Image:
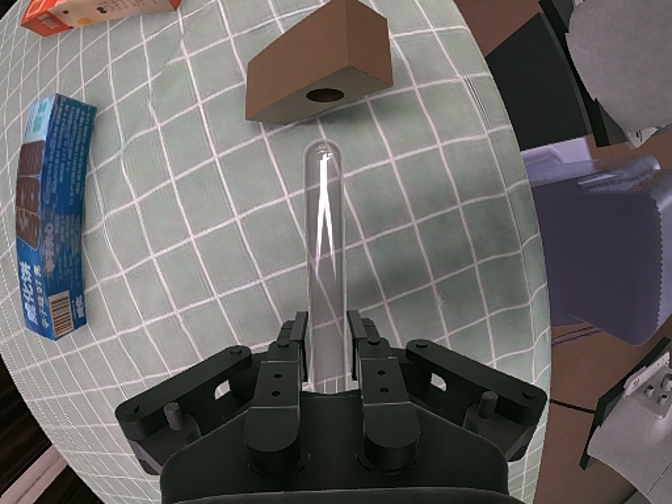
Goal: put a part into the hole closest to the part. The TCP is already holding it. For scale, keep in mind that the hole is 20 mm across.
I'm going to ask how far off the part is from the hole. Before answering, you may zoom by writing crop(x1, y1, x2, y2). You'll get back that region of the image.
crop(220, 10, 480, 270)
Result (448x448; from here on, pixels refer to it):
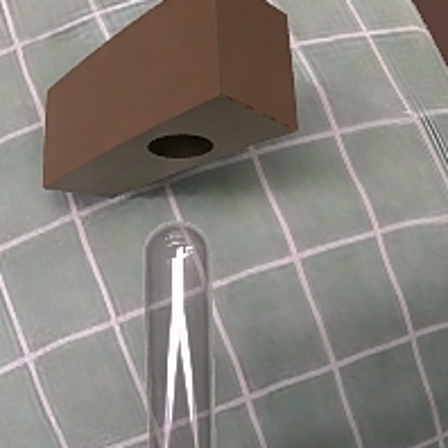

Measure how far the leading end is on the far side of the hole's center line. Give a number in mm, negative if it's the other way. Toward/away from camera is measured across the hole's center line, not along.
-4.8

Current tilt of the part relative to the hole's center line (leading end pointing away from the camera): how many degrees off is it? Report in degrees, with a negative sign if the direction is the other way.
0.0
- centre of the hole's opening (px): (180, 146)
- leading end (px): (176, 221)
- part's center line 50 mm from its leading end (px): (180, 395)
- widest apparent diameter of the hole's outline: 67 px
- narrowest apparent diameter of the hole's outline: 24 px
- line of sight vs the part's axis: 76.3 deg
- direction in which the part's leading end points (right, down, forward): [-0.02, -0.99, -0.15]

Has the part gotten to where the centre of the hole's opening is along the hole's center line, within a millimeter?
no
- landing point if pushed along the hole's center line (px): (174, 141)
